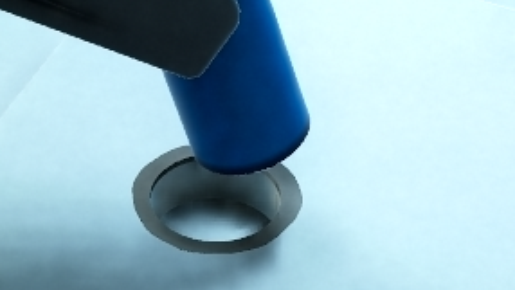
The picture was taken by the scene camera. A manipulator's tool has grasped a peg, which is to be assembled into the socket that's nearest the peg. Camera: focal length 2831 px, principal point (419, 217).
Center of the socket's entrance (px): (215, 196)
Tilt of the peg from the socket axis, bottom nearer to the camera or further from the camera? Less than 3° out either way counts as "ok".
ok
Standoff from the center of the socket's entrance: 10.9 mm
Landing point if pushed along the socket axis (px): (250, 199)
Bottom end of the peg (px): (252, 136)
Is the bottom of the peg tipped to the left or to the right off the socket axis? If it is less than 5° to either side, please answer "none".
Right
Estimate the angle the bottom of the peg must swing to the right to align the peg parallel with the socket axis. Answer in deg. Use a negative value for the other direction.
-17
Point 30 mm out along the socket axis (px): (218, 17)
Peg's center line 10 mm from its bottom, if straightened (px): (254, 76)
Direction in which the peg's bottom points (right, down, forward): [0.23, 0.73, 0.65]
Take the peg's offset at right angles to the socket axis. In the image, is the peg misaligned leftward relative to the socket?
No
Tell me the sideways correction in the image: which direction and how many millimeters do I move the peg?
Left, 4.6 mm
